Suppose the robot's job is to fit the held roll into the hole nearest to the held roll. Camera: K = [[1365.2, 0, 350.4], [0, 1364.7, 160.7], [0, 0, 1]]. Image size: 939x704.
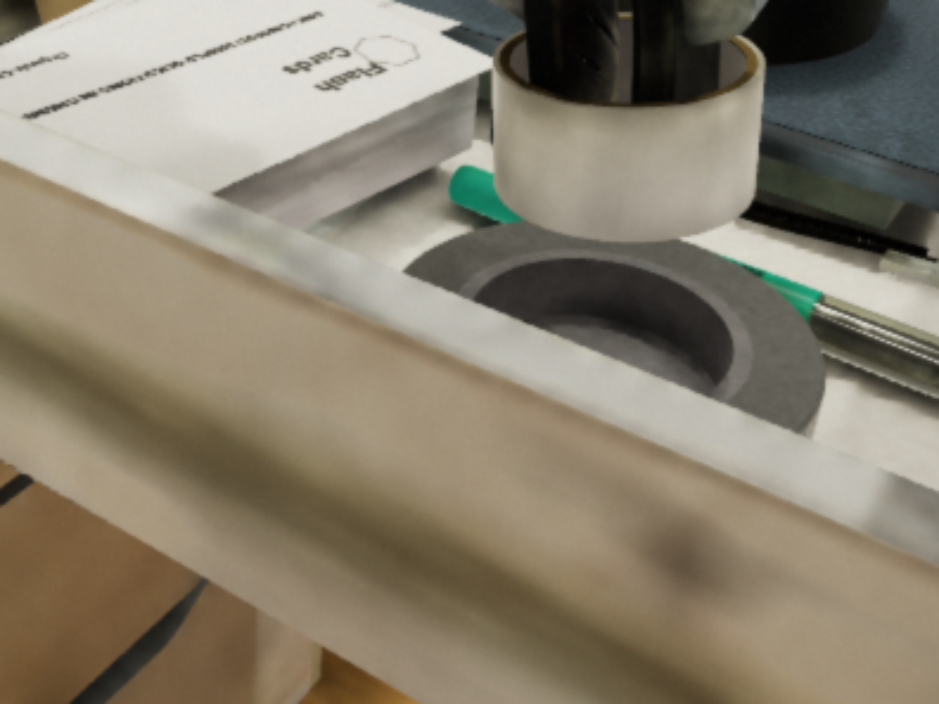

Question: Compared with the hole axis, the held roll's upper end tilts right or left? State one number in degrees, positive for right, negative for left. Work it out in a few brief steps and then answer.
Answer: Lower end at (622, 180)
20 mm back along its center line: (625, 74)
If it were straight, that would be at (637, 76)
The difference has a component of 12.1 px left
At about 6.05 px/mm, that's 12.1 / 6.05 = 2.0 mm
Its upper end leans asin(2.0 / 20) = 6° that way, so its lower end points right
Answer: -6

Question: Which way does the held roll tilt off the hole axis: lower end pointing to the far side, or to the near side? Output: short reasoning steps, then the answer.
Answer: If it were straight, the held roll would be seen about 62° from end-on
It's seen about 64° from end-on
Its upper end leans 64 - 62 = 2° to the far side, so its lower end points to the near side
Answer: Near side
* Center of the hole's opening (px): (599, 328)
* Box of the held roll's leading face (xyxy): [493, 128, 754, 242]
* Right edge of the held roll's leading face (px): (755, 188)
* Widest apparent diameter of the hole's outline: 268 px
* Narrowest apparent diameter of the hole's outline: 148 px
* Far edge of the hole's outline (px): (609, 261)
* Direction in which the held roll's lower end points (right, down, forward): [0.05, 0.90, 0.43]
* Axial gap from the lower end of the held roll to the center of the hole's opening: 31.1 mm
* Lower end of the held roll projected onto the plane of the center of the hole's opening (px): (600, 326)
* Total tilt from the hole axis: 6°
